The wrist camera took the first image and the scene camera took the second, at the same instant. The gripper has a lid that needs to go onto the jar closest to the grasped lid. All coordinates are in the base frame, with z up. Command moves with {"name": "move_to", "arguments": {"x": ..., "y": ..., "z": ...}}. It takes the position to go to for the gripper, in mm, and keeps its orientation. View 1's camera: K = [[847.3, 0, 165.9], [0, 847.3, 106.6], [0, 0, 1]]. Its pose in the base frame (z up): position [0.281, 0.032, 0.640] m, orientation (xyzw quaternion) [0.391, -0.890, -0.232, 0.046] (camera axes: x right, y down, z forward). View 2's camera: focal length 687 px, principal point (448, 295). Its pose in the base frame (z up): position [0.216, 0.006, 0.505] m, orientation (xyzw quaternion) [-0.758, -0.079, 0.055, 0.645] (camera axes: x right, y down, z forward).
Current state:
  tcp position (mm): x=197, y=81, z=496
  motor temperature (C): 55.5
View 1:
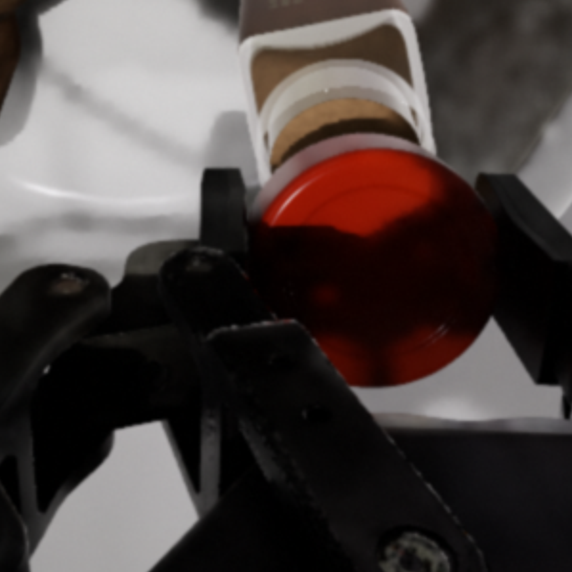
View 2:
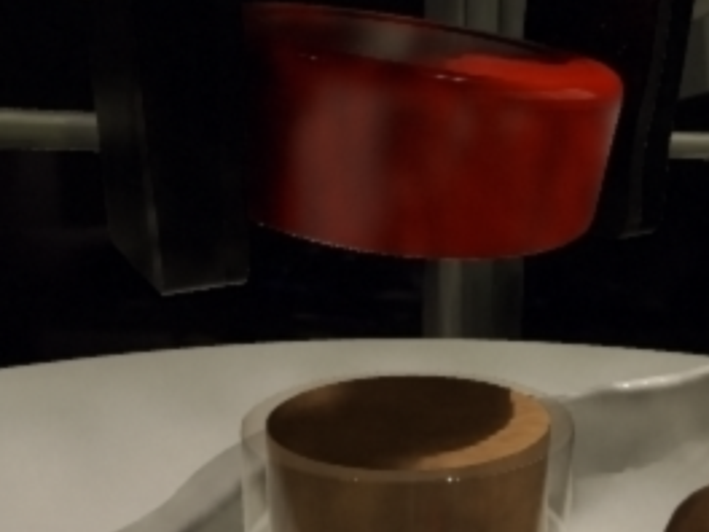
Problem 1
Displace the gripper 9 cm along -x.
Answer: {"name": "move_to", "arguments": {"x": 107, "y": 81, "z": 496}}
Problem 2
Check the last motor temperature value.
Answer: 55.5 C
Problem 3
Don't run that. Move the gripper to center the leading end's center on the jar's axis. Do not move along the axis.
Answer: {"name": "move_to", "arguments": {"x": 199, "y": 80, "z": 496}}
